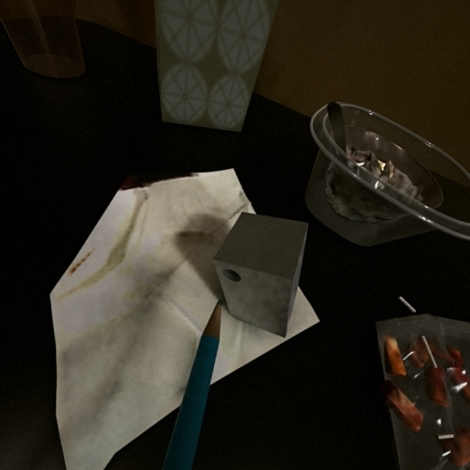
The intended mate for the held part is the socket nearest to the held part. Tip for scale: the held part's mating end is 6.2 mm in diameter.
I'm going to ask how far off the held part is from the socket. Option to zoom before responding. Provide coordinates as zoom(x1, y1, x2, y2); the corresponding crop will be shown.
zoom(160, 220, 300, 360)
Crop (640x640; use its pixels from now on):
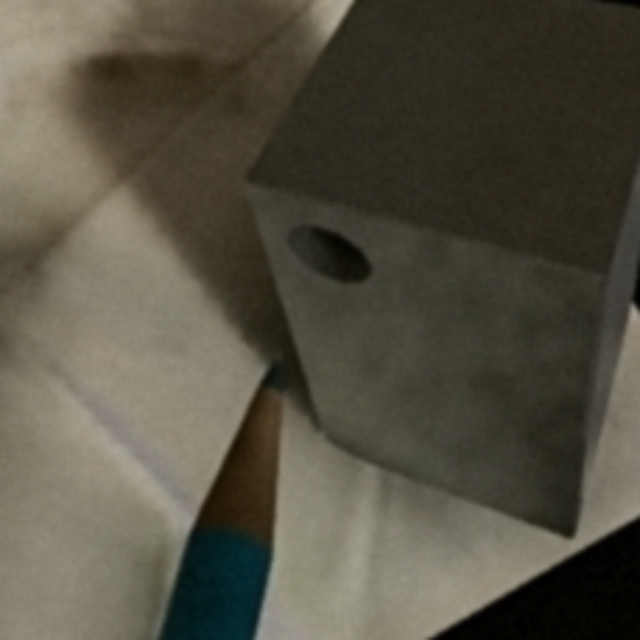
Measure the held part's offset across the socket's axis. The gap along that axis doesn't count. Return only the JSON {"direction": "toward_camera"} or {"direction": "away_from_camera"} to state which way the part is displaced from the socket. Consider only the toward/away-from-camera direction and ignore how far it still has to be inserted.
{"direction": "toward_camera"}
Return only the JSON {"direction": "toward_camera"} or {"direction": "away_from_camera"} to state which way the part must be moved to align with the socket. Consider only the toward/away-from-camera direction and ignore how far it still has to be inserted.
{"direction": "away_from_camera"}
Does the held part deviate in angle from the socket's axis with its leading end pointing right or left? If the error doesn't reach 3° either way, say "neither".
Left
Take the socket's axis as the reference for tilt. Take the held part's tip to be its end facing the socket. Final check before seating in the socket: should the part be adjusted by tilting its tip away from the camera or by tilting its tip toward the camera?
It should be adjusted by tilting its tip 11° toward the camera.
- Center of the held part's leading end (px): [283, 339]
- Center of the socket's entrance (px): [328, 254]
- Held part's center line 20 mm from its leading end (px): [229, 550]
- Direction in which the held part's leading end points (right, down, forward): [0.17, -0.63, 0.76]
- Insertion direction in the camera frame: [0.39, -0.68, 0.62]
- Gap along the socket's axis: 11.4 mm
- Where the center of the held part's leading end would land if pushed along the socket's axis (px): [331, 245]
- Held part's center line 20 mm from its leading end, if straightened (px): [179, 545]
